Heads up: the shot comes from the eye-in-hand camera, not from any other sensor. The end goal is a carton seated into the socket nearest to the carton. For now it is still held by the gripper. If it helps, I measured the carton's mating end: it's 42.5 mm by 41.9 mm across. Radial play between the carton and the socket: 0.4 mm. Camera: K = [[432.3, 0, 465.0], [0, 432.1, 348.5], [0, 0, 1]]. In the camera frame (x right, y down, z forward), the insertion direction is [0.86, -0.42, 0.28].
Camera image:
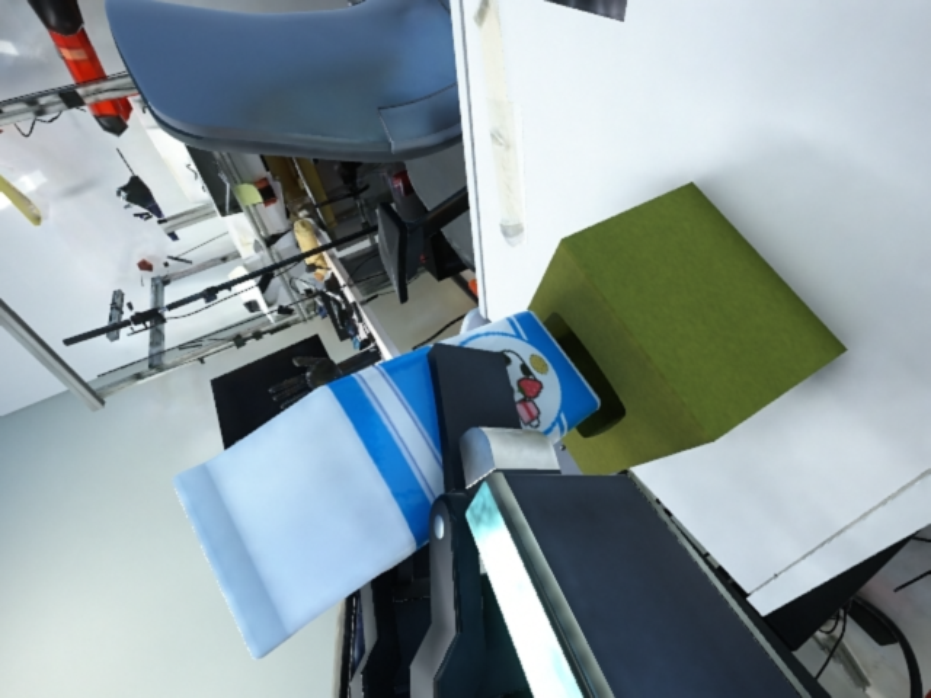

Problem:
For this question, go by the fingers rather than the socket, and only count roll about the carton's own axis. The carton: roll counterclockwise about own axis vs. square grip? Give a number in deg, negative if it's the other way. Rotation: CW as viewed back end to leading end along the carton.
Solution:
-1
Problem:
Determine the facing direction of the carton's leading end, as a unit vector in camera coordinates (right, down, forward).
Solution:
[0.69, -0.29, 0.66]
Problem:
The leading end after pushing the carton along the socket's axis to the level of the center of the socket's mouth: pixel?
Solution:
(562, 365)
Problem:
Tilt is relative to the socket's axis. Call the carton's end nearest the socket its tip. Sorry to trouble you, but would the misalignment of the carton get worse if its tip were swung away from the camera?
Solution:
Yes
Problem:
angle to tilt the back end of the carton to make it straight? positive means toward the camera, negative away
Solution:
-25°
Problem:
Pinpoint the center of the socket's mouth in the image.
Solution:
(570, 379)
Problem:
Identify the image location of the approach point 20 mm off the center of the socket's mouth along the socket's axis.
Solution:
(524, 404)
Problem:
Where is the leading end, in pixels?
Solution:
(534, 381)
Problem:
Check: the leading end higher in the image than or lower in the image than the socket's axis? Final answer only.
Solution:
higher
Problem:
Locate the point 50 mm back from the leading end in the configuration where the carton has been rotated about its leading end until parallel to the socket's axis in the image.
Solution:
(407, 449)
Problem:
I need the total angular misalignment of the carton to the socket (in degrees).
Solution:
25°
